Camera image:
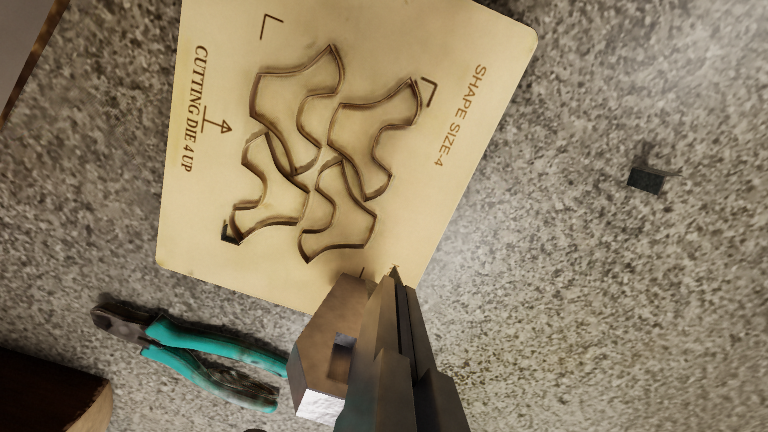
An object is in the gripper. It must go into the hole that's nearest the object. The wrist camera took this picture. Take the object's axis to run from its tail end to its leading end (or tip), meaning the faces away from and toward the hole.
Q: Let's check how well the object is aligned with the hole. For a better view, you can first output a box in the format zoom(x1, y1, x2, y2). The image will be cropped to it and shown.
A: zoom(230, 242, 420, 432)
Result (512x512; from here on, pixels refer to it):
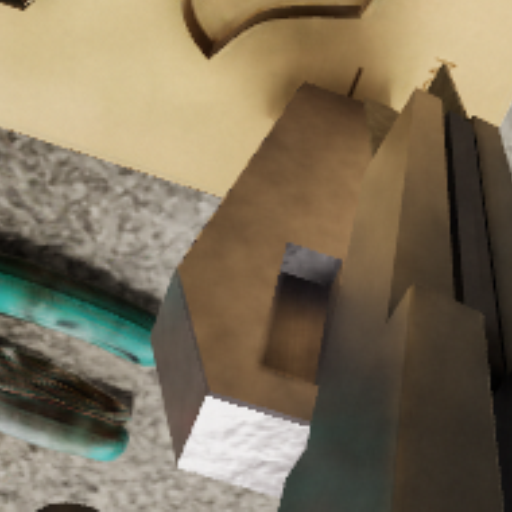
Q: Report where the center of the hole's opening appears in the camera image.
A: (303, 308)
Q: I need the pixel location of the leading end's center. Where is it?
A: (395, 148)
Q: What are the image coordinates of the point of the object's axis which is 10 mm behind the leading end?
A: (427, 93)
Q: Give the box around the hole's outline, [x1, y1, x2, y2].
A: [255, 241, 343, 387]
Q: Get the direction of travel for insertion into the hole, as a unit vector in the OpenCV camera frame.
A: [-0.37, 0.86, 0.34]
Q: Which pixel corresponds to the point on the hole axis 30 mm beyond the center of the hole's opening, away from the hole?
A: (364, 174)
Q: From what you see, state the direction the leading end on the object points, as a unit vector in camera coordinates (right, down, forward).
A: [-0.49, 0.86, 0.15]
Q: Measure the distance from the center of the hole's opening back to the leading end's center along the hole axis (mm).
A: 37.1
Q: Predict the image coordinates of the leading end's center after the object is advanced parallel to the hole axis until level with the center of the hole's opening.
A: (316, 316)
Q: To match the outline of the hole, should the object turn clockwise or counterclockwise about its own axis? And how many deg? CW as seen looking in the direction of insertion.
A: 4.7° clockwise
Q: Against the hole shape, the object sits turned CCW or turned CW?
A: CCW
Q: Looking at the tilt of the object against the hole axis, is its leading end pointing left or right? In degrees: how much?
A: 5.2° left
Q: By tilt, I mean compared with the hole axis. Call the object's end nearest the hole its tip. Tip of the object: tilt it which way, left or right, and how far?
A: 5.2° to the right
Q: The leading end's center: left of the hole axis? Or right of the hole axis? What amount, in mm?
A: 2.6 mm right
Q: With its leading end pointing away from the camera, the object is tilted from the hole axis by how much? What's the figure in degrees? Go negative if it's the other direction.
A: -12.1
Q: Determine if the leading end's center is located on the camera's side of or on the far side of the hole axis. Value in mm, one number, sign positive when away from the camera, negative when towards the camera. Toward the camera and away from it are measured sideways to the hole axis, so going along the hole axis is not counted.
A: -0.4
